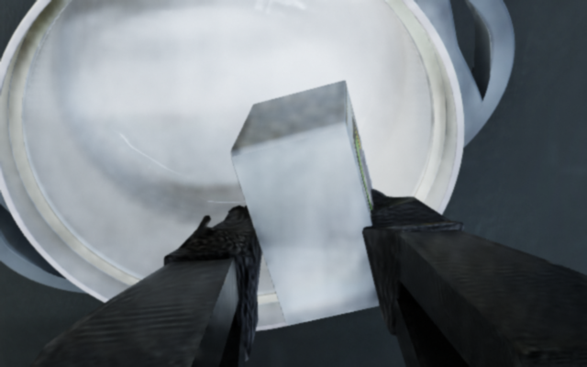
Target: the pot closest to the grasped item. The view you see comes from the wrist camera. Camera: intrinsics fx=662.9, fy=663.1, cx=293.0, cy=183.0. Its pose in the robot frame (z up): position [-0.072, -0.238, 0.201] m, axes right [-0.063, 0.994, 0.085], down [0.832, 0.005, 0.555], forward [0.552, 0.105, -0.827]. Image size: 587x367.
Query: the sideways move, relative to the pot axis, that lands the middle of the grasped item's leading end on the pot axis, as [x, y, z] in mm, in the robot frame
[5.3, -20.5, 0.0]
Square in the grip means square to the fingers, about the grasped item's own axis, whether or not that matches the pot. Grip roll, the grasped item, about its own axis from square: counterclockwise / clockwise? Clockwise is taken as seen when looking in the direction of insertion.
counterclockwise
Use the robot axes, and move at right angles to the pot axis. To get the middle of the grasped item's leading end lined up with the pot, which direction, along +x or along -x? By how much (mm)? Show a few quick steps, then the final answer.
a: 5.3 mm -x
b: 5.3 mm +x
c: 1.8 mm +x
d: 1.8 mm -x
Move right ≈ -21.0 mm, along [-0.15, 0.99, 0.00]
Move to the far side ≈ 2.2 mm, along [0.99, 0.15, 0.00]
x: -21.0 × -0.15 + 2.2 × 0.99 = 5.3 mm
So: b
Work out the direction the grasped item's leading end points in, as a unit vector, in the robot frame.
[0.20, 0.17, -0.97]
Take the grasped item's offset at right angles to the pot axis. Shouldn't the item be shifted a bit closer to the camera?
No
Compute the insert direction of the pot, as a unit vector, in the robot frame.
[0.00, 0.00, -1.00]
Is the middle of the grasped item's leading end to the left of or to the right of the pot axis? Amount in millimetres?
21.0 mm right
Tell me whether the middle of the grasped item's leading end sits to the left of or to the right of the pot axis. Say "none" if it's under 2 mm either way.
right
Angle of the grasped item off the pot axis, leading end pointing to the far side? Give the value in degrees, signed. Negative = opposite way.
13
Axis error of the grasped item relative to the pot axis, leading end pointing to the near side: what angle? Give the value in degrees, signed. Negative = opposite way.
-13
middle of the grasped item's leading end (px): [320, 166]
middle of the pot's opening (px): [235, 166]
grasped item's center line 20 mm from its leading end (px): [318, 198]
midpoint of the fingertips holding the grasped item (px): [306, 214]
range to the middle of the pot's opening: 16.8 cm
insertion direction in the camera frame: [-0.08, -0.56, 0.83]
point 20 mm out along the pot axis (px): [236, 213]
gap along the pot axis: 8.3 mm
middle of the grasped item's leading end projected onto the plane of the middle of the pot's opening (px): [317, 148]
